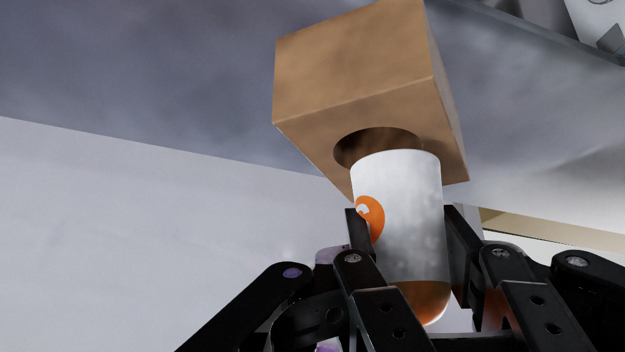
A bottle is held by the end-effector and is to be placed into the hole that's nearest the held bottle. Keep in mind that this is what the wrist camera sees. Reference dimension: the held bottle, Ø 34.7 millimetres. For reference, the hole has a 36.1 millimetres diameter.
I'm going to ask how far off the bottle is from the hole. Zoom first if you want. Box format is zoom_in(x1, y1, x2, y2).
zoom_in(280, 70, 530, 320)
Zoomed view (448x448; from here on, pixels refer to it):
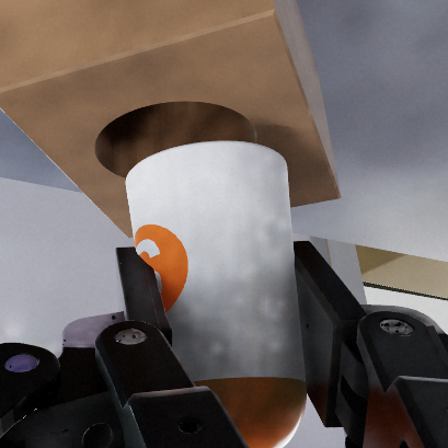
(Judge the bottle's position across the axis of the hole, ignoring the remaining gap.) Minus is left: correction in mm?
-6.0 mm
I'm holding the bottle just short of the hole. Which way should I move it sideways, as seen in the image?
Left.
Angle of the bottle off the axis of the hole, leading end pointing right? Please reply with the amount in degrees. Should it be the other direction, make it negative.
-1
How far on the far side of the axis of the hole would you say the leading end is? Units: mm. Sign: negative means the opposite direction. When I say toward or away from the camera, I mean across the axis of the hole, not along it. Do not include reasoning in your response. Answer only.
-0.2
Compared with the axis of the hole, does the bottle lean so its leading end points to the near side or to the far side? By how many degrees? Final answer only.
near side, 6 degrees
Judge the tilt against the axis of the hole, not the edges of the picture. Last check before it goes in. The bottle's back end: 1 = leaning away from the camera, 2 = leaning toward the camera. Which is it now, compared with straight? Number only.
1
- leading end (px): (204,174)
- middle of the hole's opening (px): (174,146)
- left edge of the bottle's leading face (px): (125,182)
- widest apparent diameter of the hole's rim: 162 px
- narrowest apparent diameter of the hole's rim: 82 px
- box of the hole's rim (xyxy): [94, 101, 256, 184]
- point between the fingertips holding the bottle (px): (209,286)
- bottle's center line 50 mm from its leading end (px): (231,409)
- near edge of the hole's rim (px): (169,102)
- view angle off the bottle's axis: 67 degrees
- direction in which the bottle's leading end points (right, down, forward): [-0.03, -0.92, 0.38]
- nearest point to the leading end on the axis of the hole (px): (176,176)
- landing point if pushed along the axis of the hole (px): (201,143)
